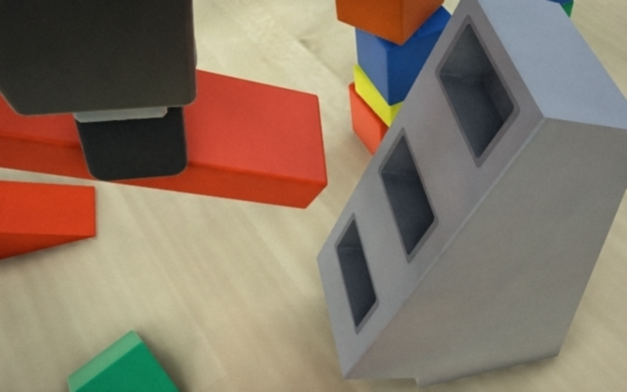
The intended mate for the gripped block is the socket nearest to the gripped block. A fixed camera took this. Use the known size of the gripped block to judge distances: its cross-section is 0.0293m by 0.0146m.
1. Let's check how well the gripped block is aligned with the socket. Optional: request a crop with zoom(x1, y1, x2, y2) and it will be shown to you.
zoom(170, 0, 540, 370)
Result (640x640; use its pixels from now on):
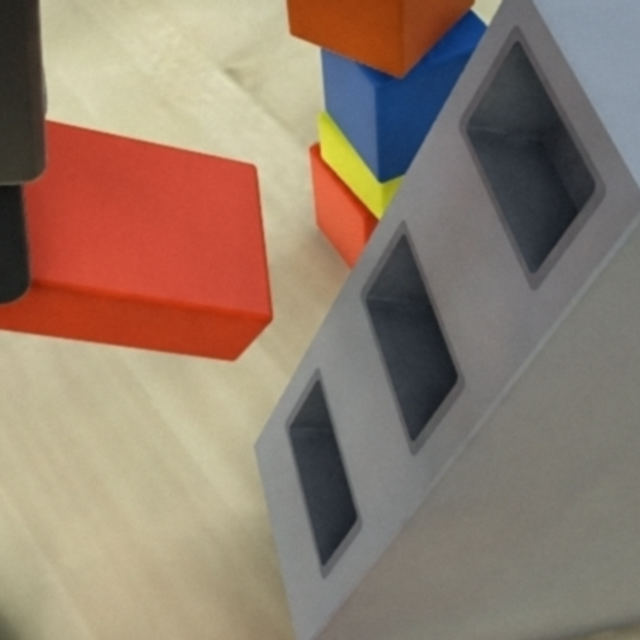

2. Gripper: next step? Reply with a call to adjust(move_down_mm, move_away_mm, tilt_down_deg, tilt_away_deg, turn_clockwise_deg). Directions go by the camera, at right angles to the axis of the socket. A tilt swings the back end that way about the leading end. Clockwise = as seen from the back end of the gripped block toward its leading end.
adjust(9.1, -5.4, 3, 3, -12)

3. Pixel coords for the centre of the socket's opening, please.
[408, 335]

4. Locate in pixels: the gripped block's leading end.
[247, 262]

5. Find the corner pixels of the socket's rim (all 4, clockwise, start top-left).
[404, 231], [459, 378], [412, 444], [364, 298]

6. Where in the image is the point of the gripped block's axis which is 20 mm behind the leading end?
[128, 242]

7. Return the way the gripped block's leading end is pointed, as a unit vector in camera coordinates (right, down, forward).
[0.90, 0.13, 0.41]

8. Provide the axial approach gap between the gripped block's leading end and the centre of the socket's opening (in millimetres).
27

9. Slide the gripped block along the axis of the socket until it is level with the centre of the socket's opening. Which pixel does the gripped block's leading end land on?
[398, 279]

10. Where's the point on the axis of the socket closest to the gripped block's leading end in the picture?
[254, 321]
